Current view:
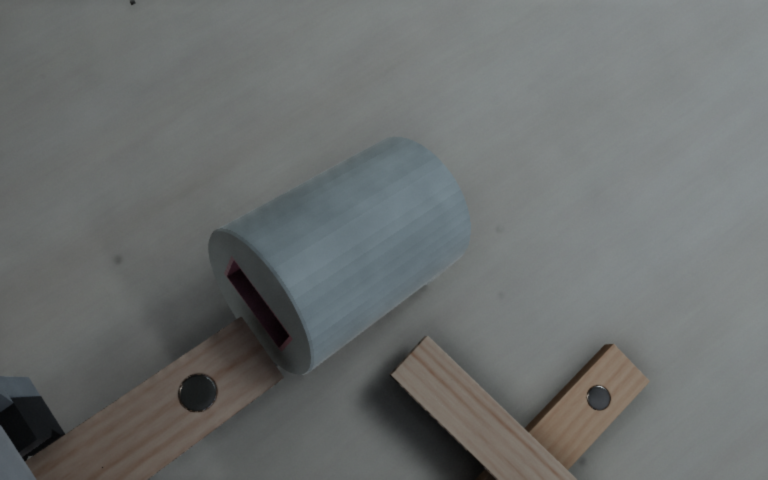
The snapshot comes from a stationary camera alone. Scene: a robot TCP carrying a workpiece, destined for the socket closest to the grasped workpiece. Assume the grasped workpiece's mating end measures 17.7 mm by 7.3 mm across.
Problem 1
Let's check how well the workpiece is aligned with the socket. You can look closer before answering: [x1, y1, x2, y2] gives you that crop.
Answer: [0, 90, 390, 480]
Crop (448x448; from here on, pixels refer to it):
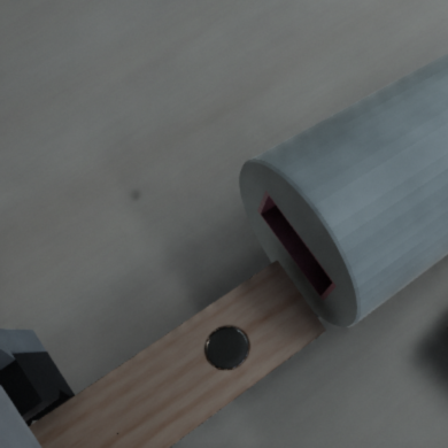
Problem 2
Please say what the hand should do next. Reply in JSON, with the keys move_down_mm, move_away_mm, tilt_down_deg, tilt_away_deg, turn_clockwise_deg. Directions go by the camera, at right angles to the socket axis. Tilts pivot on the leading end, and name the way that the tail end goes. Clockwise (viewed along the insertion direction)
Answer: {"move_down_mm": -8.9, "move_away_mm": -9.0, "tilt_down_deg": -1, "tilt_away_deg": -7, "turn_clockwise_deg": -5}
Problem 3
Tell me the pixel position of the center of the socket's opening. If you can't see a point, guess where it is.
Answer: (295, 246)
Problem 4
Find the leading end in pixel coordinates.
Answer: (299, 296)
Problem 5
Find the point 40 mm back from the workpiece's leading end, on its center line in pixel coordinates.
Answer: (118, 425)
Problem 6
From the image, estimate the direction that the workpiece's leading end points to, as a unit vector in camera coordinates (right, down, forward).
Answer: [0.75, -0.52, 0.42]
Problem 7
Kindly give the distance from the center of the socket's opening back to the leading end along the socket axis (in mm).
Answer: 2.0 mm
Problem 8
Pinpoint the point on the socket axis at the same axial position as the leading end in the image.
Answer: (286, 252)
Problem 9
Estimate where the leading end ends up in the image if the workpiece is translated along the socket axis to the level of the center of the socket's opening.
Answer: (307, 291)
